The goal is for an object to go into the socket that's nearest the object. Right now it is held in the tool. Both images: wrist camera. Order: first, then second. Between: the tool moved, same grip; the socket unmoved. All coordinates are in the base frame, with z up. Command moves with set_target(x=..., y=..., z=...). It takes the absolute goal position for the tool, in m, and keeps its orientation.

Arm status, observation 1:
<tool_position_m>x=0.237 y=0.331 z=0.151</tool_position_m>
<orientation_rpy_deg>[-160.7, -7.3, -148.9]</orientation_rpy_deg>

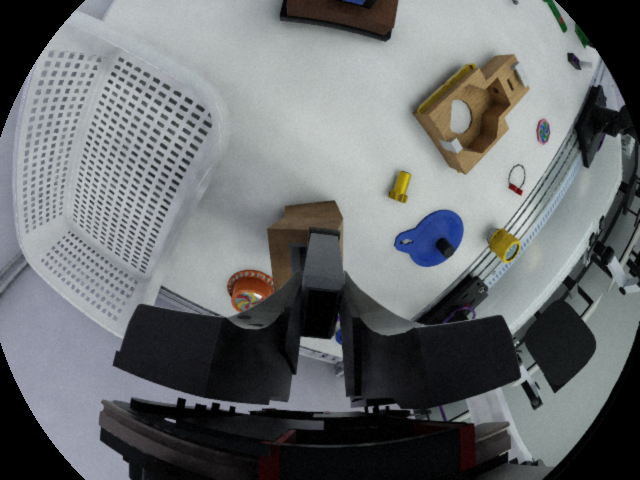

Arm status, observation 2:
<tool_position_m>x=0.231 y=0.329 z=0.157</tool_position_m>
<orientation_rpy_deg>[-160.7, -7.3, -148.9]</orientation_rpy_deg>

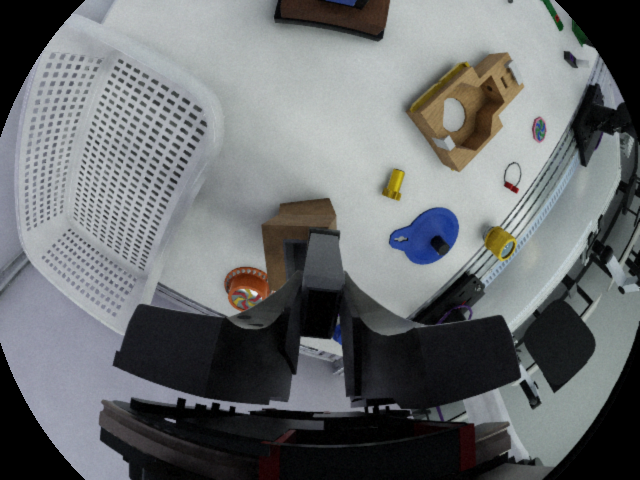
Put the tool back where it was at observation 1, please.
set_target(x=0.237, y=0.331, z=0.151)
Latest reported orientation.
[-160.7, -7.3, -148.9]
